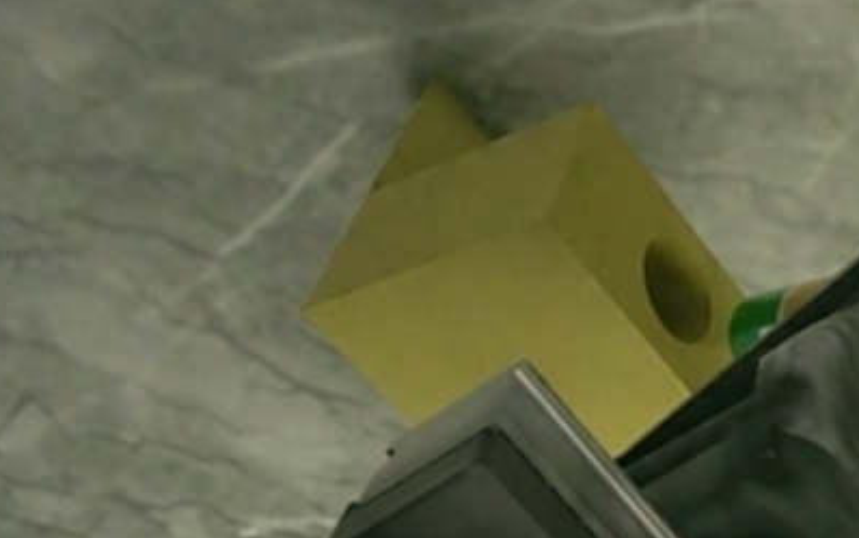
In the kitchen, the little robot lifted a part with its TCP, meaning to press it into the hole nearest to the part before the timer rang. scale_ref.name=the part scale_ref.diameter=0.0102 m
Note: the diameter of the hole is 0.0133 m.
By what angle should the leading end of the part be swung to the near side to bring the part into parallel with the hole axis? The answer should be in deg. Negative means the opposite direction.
18.5
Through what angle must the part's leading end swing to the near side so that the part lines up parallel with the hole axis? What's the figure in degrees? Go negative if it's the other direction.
18.5
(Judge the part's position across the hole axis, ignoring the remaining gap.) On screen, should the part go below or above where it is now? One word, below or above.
above
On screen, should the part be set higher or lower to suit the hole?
higher
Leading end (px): (753, 340)
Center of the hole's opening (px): (678, 290)
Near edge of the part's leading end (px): (722, 351)
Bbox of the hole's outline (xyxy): [642, 236, 711, 345]
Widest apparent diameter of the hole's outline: 114 px
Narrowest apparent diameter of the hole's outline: 59 px
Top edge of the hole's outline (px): (658, 236)
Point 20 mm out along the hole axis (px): (822, 239)
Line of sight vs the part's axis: 42.2°
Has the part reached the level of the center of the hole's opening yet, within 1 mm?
No
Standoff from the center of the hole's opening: 7.7 mm
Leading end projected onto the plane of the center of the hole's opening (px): (699, 358)
